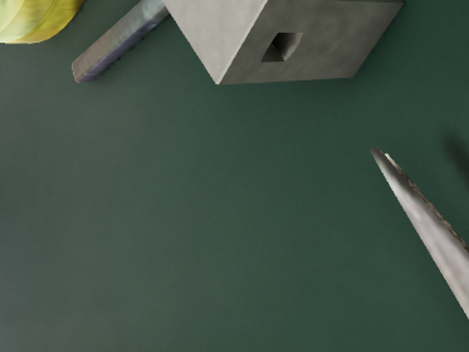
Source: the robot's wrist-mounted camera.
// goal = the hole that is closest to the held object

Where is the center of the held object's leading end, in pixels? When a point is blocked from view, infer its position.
(379, 152)
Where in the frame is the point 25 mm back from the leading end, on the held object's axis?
(450, 251)
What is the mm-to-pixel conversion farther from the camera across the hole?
2.6
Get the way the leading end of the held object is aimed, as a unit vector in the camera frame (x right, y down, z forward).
[-0.55, -0.73, 0.41]
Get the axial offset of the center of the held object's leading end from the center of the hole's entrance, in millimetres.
31.5 mm
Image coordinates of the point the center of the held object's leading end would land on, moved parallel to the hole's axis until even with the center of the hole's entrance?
(300, 41)
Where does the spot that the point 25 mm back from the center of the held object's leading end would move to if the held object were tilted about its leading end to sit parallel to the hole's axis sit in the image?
(451, 252)
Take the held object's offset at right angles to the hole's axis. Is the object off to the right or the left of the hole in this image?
The right
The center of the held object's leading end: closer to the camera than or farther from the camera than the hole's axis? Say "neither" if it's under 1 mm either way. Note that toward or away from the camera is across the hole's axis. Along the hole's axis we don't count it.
Farther
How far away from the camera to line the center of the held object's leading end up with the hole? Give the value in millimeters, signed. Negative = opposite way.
-2.1
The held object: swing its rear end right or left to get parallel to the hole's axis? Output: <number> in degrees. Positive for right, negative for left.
0
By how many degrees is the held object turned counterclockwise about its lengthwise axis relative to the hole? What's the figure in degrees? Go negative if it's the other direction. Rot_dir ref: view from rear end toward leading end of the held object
-28
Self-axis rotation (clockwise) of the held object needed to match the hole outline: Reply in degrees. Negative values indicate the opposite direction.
-28
